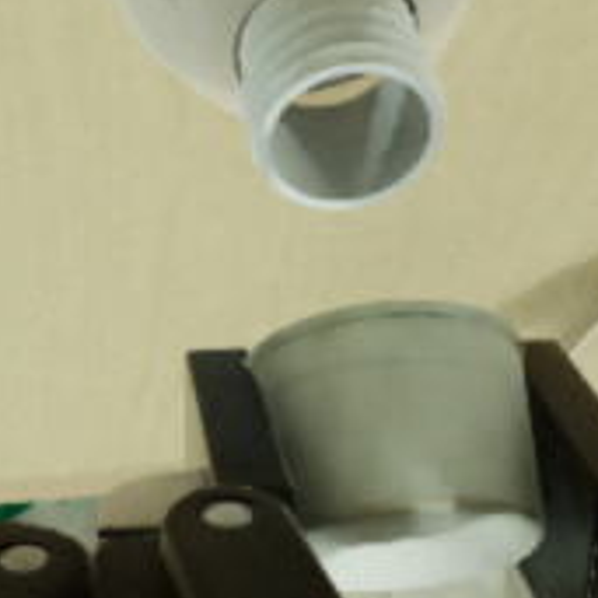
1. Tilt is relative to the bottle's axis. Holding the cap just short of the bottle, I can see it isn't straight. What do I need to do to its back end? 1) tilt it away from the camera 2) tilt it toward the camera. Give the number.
2

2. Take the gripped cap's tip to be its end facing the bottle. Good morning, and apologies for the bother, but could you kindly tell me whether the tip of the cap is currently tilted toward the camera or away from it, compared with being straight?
Toward

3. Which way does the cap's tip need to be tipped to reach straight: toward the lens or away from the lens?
Away from the lens, by 16°.

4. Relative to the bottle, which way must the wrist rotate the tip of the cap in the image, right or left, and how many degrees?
Left, 6 degrees

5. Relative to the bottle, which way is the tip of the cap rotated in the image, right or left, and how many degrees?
Right, 6 degrees

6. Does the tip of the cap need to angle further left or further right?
Further left

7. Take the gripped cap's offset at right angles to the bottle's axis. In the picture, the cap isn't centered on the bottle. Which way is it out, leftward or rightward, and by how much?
Leftward, 3.0 mm

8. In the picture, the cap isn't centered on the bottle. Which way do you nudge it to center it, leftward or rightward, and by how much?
Rightward, 3.0 mm

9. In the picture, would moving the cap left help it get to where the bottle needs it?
No
